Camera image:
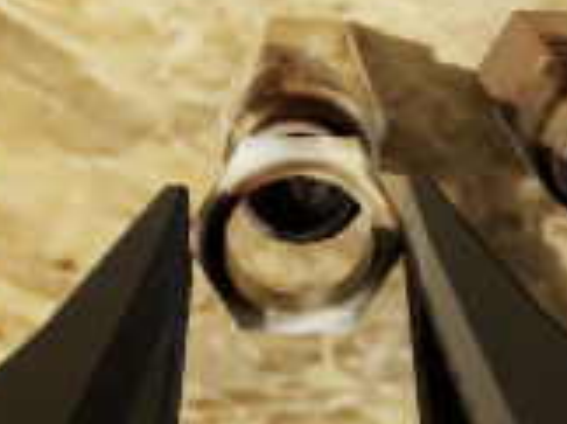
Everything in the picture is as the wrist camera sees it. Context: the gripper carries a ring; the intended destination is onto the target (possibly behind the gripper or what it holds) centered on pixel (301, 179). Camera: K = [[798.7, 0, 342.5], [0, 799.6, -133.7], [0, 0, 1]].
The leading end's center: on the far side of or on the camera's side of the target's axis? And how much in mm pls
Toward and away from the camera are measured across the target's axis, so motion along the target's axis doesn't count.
camera's side, 2 mm
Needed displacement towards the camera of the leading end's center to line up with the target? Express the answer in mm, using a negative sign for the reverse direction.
-2
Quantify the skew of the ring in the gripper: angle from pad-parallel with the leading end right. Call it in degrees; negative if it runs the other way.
0
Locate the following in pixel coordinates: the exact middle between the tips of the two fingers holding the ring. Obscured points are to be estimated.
(298, 219)
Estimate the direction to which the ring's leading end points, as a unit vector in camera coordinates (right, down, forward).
[-0.05, -0.14, 0.99]
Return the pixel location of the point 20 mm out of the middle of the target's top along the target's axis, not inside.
(299, 254)
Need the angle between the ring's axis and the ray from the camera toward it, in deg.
32°
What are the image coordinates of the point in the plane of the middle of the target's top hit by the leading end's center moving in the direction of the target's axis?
(300, 169)
